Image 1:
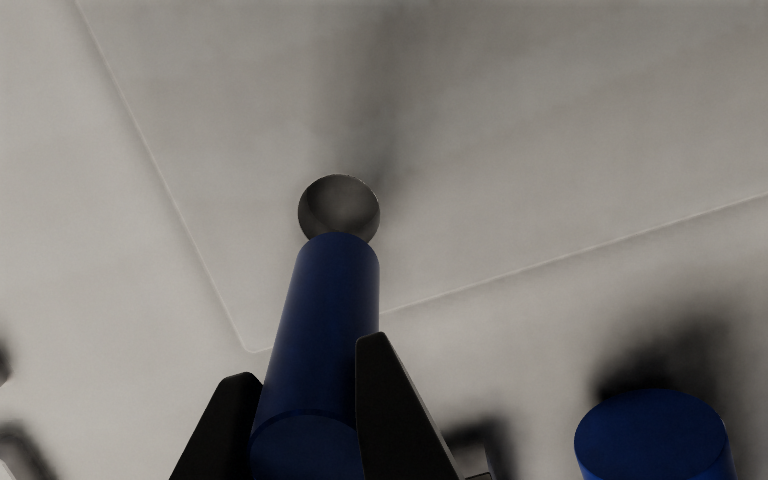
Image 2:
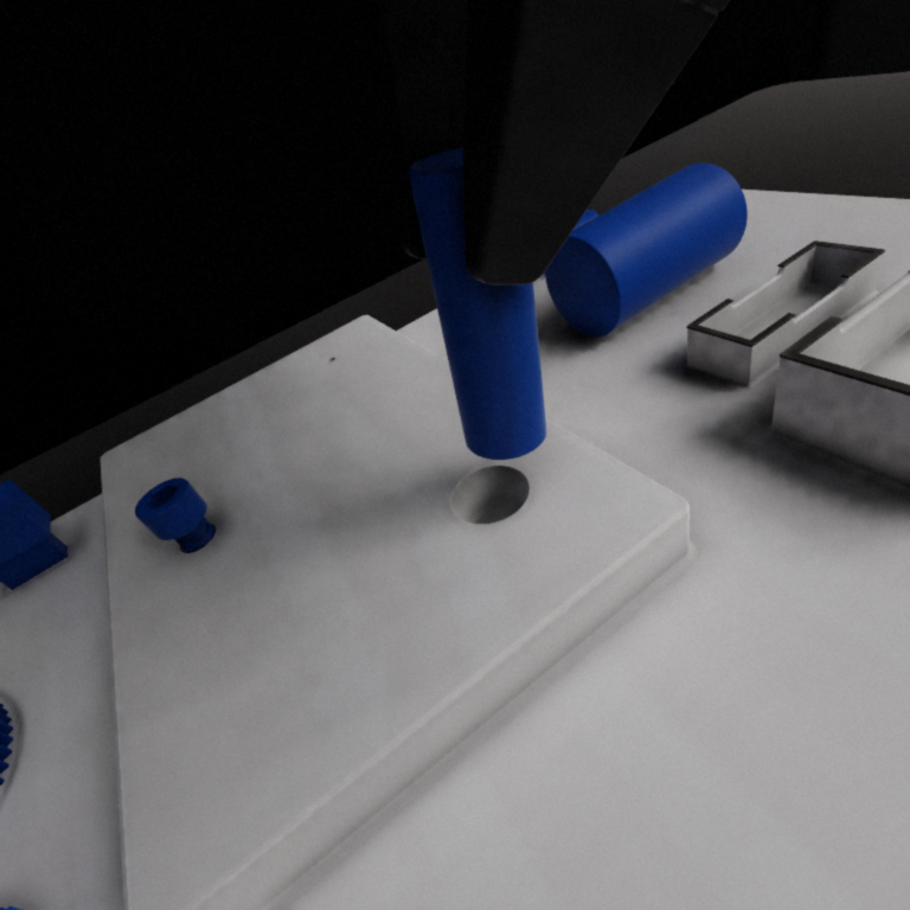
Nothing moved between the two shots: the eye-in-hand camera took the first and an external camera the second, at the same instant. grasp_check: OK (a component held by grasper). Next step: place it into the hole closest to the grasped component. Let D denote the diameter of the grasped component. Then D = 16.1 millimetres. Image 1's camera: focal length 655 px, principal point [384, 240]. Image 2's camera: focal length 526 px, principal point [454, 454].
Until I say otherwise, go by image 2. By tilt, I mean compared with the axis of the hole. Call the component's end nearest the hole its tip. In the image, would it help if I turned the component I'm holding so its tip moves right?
Yes
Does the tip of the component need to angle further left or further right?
Further right
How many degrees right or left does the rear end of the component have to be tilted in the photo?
6° left.
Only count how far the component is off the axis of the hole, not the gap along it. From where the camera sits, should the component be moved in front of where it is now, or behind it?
in front
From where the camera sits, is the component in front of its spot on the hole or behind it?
behind
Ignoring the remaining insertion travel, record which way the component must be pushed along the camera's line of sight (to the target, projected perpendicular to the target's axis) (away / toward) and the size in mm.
Toward, 1 mm
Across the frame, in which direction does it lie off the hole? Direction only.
right
